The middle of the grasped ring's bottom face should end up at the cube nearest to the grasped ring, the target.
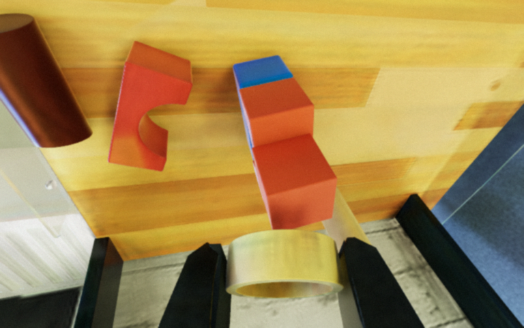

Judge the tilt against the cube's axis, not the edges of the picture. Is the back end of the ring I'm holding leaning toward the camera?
No.

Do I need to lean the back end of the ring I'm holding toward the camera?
Yes.
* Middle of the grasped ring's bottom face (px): [281, 248]
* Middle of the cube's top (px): [303, 209]
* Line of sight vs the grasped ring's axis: 73°
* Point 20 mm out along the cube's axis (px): [321, 251]
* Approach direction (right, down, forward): [-0.23, -0.67, 0.71]
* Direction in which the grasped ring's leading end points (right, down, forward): [-0.01, -0.82, 0.58]
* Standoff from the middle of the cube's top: 14.4 mm
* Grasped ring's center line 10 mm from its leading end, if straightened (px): [289, 273]
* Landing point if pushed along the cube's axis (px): [272, 217]
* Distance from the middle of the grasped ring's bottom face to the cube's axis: 14.0 mm
